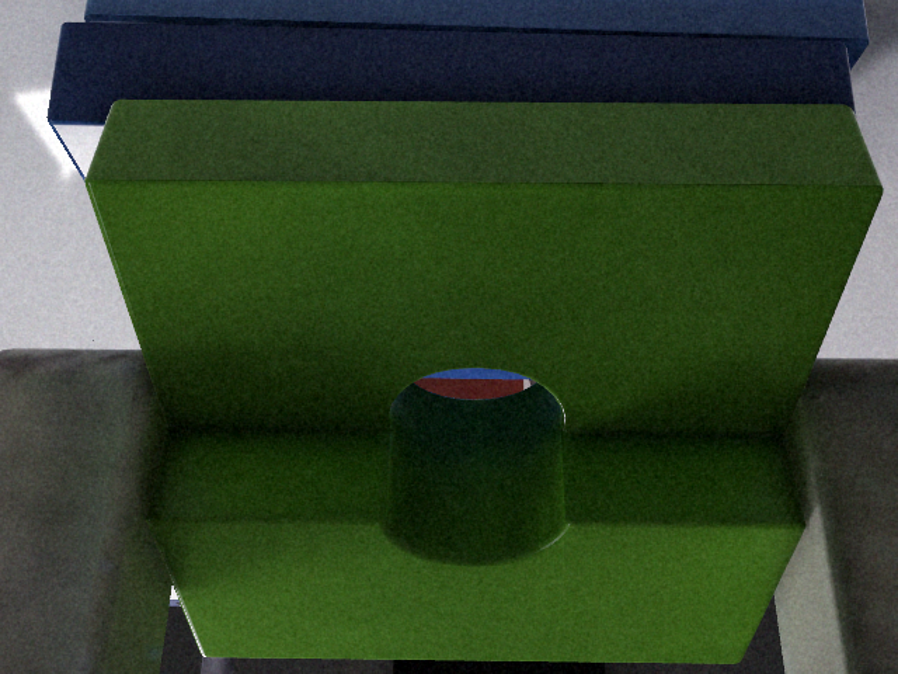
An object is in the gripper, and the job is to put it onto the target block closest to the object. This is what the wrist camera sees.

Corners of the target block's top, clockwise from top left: (36, 118), (869, 137), (677, 384), (198, 375)
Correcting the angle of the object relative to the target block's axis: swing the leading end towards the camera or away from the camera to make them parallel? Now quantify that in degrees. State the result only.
Towards, 21°
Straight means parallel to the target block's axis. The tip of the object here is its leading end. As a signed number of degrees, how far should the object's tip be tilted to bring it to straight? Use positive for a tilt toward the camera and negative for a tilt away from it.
+21°
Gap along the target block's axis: 11.1 mm
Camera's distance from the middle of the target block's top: 12.1 cm
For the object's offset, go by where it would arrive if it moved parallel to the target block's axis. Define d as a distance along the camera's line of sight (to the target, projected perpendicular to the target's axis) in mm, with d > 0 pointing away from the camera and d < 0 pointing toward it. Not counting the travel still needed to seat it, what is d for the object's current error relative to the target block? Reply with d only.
-11.3
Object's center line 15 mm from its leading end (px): (475, 471)
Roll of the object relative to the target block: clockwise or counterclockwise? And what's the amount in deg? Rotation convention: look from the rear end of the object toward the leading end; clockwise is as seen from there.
Counterclockwise, 2°
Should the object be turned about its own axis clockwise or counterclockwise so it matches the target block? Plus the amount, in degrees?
Clockwise, 2°
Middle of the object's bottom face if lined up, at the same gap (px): (444, 380)
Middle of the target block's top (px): (445, 288)
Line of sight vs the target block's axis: 67°
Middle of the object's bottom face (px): (474, 346)
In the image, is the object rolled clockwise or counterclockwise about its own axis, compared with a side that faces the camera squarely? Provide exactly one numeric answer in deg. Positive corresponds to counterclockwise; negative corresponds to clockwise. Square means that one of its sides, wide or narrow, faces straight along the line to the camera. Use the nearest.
-1
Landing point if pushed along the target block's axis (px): (474, 246)
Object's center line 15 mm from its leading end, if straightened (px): (474, 494)
